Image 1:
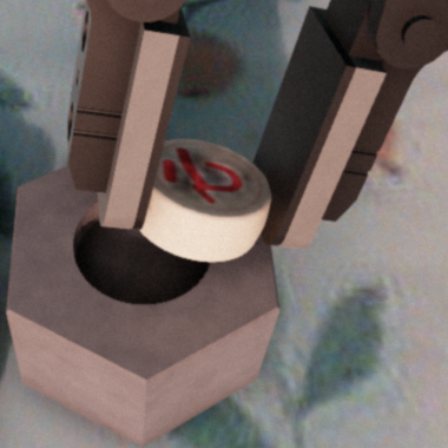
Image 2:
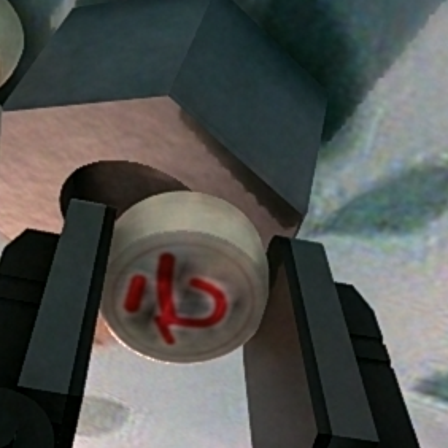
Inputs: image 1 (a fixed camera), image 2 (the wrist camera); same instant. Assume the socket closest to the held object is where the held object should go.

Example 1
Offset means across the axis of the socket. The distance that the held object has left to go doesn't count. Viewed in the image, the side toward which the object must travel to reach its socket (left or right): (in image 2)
Left
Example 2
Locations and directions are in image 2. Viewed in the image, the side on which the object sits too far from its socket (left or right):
Right
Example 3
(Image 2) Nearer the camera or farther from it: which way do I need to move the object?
Farther from it.
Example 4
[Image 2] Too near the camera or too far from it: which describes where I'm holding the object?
Too near the camera.
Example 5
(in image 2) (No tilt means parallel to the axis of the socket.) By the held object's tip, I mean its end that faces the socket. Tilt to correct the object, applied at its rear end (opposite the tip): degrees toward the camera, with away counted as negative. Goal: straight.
-16°
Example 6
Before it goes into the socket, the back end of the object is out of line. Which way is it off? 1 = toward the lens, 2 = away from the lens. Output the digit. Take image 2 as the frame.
1
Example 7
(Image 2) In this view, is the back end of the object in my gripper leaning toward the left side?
No
